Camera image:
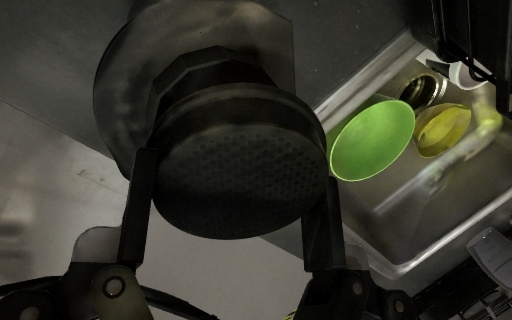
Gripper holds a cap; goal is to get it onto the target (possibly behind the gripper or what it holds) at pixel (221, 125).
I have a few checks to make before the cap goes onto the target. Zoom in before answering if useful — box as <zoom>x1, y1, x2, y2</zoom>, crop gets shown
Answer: <zoom>80, 0, 360, 280</zoom>
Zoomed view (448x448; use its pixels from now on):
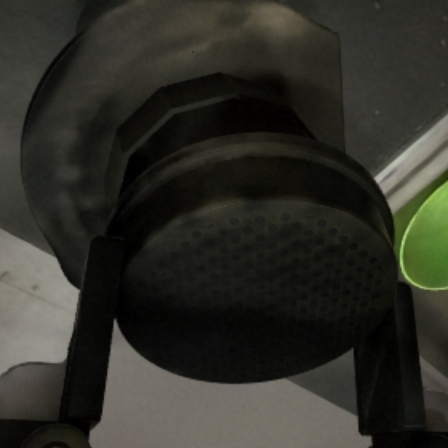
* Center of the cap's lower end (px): (251, 255)
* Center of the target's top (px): (225, 201)
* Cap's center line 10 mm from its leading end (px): (256, 283)
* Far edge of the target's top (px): (262, 271)
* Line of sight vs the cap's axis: 45 degrees
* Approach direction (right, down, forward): [-0.35, -0.60, 0.72]
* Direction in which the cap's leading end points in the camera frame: [-0.16, -0.70, 0.70]
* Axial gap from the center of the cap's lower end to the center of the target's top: 21 mm
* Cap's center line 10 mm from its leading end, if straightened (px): (264, 279)
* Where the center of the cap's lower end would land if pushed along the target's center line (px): (228, 211)

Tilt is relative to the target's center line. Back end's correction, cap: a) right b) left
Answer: a

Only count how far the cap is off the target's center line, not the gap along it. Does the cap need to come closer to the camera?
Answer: Yes.

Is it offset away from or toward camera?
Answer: Away

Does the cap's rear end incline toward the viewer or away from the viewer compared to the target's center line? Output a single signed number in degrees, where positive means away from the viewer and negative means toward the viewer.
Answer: 1
